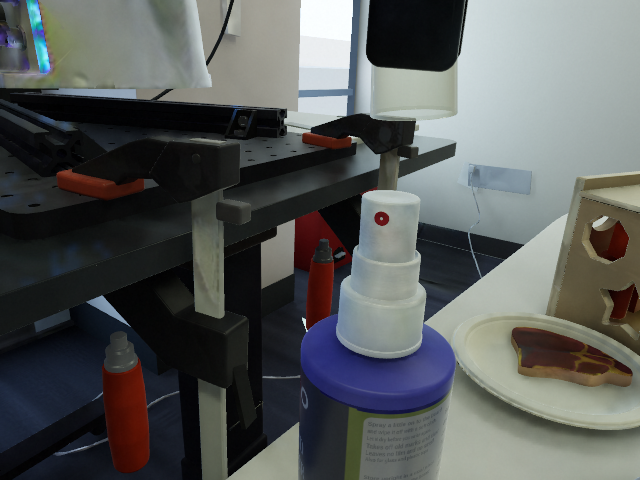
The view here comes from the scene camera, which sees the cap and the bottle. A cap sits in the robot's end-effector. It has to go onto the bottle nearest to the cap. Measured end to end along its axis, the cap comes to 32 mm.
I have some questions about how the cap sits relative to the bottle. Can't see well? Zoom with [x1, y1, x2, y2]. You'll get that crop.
[310, 20, 510, 220]
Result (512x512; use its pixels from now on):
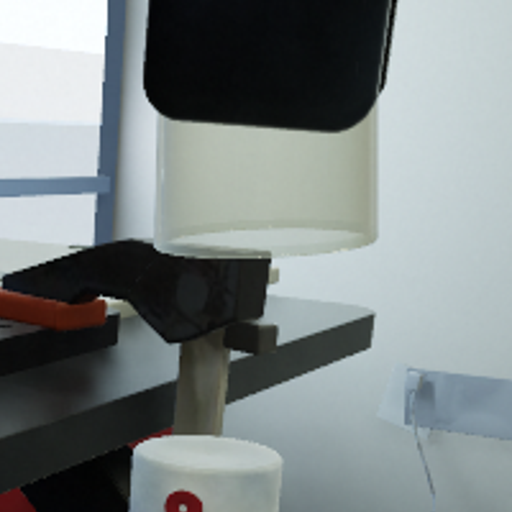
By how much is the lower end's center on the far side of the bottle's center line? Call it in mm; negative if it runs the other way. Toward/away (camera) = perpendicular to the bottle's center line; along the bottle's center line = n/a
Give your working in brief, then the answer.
Lower end at (263, 242), bottle at (208, 450)
Gap along the axis ≈ 23.4 mm
Pushed straight on, it lands at (243, 446)
Its miss has a component of 6.7 px farther from the camera
Scale that way ≈ 2.08 px/mm
Offset = 6.7 / 2.08 = 3.2 mm
=> 3.2
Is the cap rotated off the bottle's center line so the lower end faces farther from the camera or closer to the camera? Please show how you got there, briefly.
If it were straight, the cap would be seen about 85° from end-on
It's seen about 83° from end-on
Its top leans 85 - 83 = 2° closer to the camera, so its lower end points farther from the camera
=> farther
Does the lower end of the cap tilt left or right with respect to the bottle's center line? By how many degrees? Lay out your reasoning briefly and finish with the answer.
Lower end at (263, 242)
10 mm back along its center line: (265, 148)
If it were straight, that would be at (273, 147)
The difference has a component of 8.5 px left
At about 9.35 px/mm, that's 8.5 / 9.35 = 0.9 mm
Its top leans asin(0.9 / 10) = 5° that way, so its lower end points right
=> 5° right
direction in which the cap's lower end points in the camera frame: [0.06, 0.93, 0.37]
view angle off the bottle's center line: 76°
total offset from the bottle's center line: 5.1 mm
